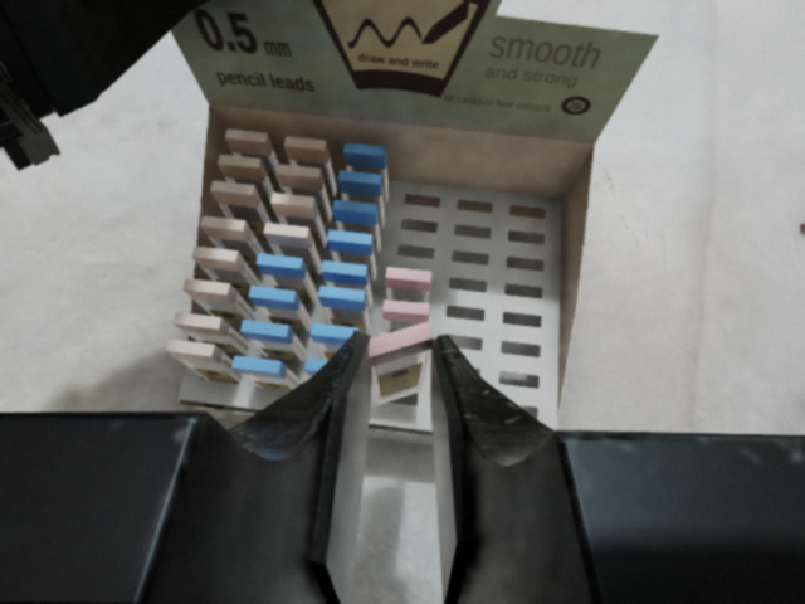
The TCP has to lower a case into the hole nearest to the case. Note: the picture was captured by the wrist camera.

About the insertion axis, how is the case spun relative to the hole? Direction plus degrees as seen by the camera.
CCW 24.6°
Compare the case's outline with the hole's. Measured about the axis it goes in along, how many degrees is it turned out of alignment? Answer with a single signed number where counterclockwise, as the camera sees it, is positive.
+24.6 degrees
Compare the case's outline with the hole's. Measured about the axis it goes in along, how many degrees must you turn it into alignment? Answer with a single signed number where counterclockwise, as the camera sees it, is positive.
-24.6 degrees
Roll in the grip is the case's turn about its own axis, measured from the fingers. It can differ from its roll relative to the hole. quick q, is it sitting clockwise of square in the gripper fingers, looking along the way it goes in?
no
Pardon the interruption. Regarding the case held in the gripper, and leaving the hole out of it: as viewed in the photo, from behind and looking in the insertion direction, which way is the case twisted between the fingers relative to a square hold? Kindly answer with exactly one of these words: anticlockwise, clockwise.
anticlockwise
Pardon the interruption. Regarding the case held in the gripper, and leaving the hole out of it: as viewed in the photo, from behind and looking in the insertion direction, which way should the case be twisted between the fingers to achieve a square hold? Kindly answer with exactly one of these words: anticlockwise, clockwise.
clockwise
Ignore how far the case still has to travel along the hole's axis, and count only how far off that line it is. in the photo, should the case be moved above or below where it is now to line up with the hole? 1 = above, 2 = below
1
